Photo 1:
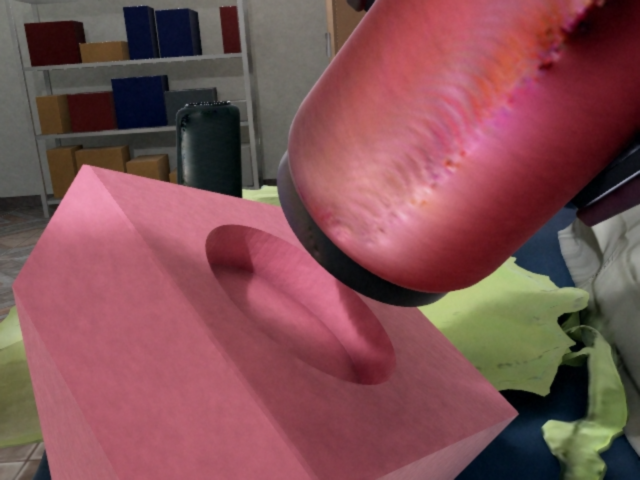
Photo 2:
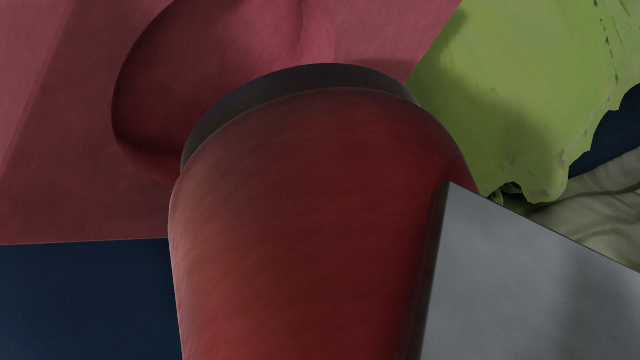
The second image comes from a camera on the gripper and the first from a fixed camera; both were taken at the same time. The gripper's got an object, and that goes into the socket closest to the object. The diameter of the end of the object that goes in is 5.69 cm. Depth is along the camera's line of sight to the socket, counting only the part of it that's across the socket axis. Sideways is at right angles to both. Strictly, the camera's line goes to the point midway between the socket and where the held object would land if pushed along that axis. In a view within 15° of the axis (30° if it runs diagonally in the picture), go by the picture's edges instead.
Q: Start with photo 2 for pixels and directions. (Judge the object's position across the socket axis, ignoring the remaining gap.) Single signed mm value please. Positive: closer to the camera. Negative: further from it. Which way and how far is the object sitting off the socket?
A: -1.1
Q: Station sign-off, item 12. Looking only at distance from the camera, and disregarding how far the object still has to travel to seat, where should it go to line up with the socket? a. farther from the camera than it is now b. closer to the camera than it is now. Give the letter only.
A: b
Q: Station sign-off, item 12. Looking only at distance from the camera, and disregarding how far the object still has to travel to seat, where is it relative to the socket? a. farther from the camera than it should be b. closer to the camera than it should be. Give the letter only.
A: a
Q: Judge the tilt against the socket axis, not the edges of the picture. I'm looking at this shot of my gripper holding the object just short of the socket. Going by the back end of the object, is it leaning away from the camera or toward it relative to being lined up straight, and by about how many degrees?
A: Toward the camera, 13.0°
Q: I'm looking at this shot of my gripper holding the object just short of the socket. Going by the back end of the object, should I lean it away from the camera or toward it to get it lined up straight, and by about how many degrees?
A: Away from the camera, 13.0°
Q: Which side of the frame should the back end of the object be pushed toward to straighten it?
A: Right
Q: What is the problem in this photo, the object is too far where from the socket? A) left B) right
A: B
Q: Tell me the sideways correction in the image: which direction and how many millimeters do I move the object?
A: Left, 0.7 mm
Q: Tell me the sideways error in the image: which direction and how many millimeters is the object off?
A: Right, 0.7 mm
